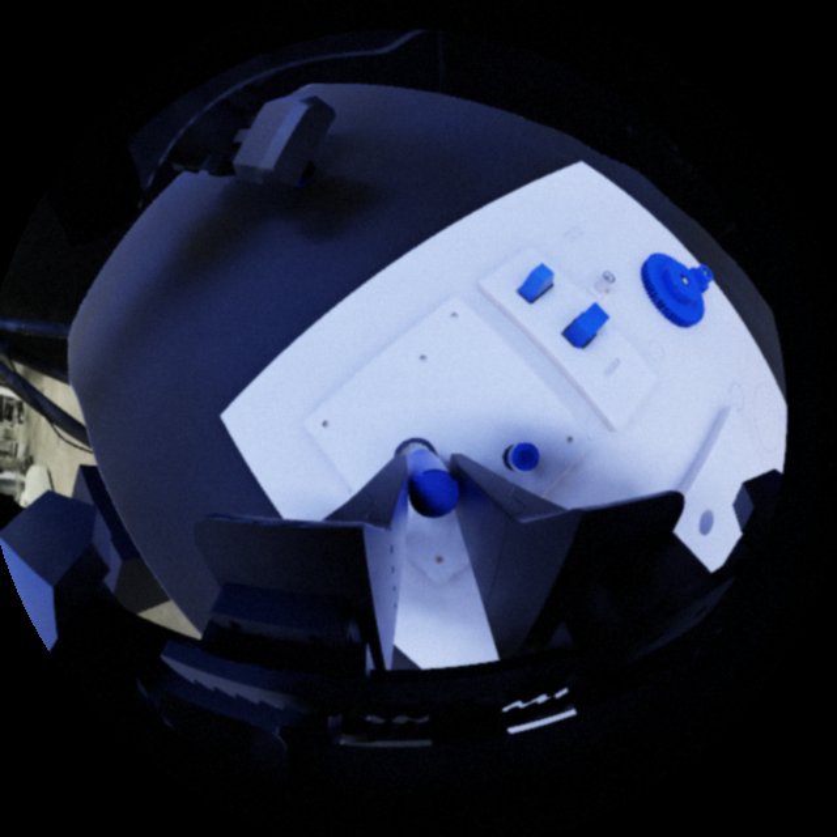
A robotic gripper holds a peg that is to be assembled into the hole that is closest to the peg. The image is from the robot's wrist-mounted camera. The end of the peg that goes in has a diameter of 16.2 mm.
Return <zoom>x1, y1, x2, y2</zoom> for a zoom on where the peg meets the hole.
<zoom>360, 370, 500, 510</zoom>
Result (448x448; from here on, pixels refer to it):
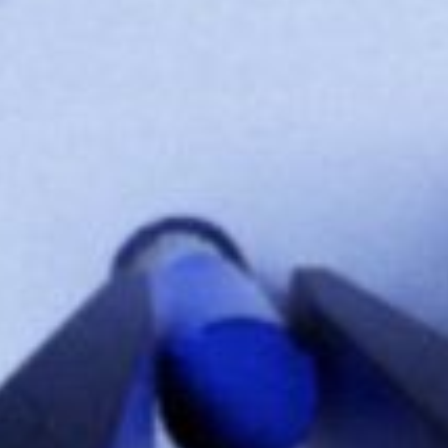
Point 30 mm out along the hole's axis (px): (159, 284)
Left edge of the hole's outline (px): (122, 289)
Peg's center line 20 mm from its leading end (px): (212, 334)
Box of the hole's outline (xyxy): [122, 233, 234, 344]
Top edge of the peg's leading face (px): (201, 252)
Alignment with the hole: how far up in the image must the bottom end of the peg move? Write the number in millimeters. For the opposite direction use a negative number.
2.6
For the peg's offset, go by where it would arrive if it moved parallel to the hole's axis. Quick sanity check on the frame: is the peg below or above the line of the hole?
Below
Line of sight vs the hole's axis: 5°
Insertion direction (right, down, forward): [0.07, 0.16, 0.99]
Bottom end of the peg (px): (201, 306)
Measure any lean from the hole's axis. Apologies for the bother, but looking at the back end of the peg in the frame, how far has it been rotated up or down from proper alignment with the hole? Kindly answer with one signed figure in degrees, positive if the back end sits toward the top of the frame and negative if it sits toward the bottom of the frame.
-10°
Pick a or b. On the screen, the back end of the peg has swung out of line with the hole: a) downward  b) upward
a
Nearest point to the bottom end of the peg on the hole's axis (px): (176, 288)
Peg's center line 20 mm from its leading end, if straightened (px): (192, 306)
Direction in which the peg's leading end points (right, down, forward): [-0.06, -0.02, 1.00]
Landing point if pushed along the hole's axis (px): (202, 306)
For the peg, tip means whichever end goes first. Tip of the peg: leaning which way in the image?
Left
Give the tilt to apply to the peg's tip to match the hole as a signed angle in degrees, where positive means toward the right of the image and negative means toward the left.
+7°
